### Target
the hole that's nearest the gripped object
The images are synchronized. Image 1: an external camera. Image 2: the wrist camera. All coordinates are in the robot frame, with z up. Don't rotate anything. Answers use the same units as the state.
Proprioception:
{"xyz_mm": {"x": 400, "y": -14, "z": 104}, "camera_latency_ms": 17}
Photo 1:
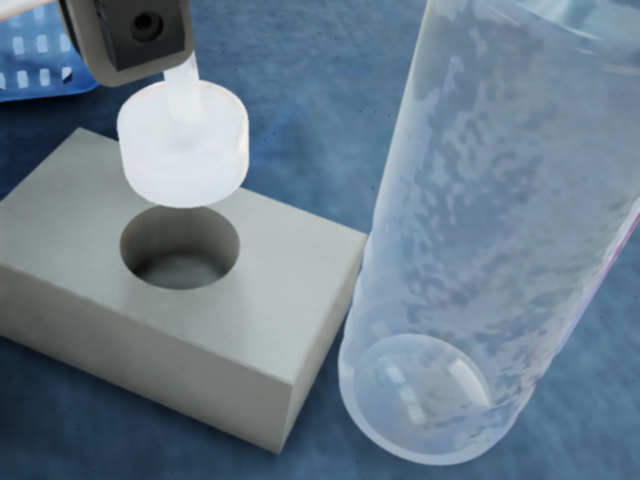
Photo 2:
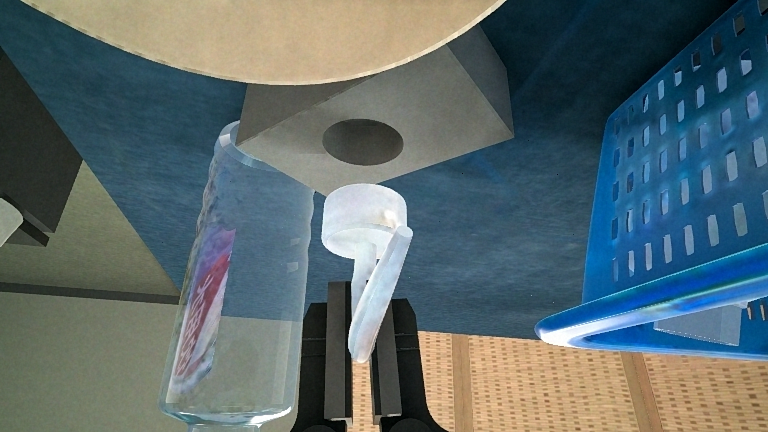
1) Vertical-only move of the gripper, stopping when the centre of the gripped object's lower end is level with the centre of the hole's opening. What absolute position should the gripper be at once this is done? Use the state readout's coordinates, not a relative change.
{"x": 400, "y": -14, "z": 79}
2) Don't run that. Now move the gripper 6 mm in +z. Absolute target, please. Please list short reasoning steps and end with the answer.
Now at {"x": 400, "y": -14, "z": 104}
Move by {"x": 0, "y": 0, "z": 6}
x: 400 + 0 = 400
y: -14 + 0 = -14
z: 104 + 6 = 110
So: {"x": 400, "y": -14, "z": 110}
